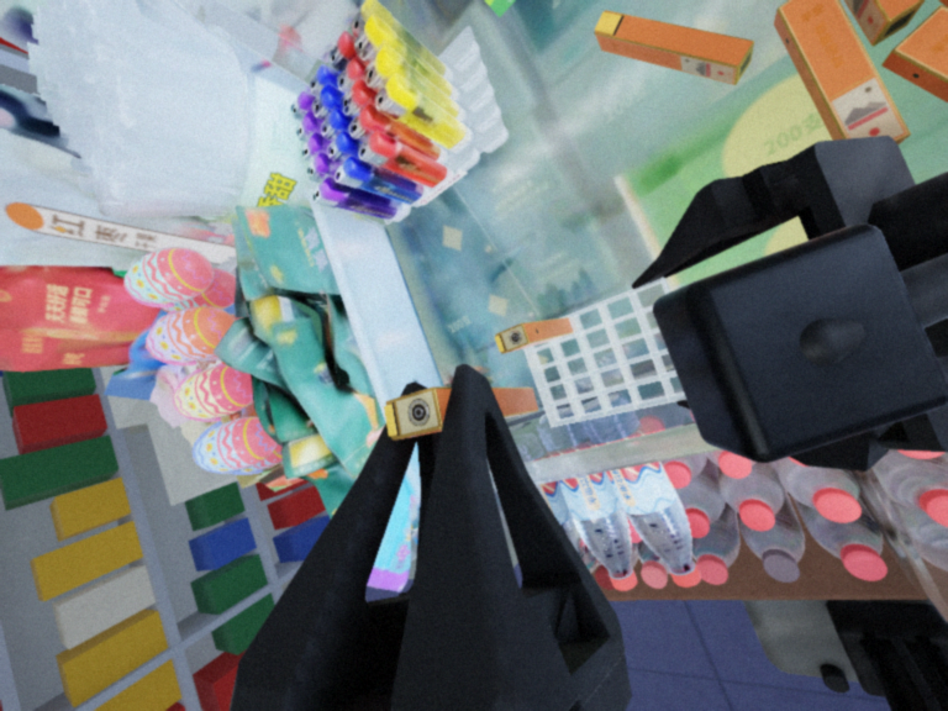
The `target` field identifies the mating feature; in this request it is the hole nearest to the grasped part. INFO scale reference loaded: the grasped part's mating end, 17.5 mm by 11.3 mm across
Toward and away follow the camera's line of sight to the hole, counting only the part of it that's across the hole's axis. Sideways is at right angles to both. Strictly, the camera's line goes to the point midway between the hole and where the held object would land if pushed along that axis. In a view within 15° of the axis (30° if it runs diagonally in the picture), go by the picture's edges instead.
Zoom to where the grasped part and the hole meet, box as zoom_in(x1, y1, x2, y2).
zoom_in(440, 310, 620, 490)
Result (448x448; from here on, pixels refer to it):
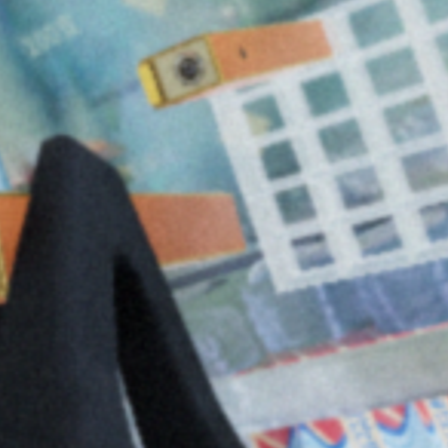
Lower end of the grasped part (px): (197, 232)
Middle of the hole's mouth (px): (331, 147)
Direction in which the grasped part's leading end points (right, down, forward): [0.47, 0.08, 0.88]
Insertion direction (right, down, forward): [0.55, -0.12, 0.83]
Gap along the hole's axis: 83 mm
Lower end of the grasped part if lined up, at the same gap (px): (192, 216)
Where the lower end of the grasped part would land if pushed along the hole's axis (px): (334, 158)

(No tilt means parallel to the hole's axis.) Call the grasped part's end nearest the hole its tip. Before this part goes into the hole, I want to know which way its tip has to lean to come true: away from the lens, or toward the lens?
Toward the lens

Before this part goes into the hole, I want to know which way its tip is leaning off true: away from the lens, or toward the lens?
Away from the lens

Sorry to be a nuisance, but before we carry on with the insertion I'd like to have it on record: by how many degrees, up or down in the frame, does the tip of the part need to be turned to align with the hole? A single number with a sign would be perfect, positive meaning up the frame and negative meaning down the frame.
+8°

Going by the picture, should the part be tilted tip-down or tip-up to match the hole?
tip-up
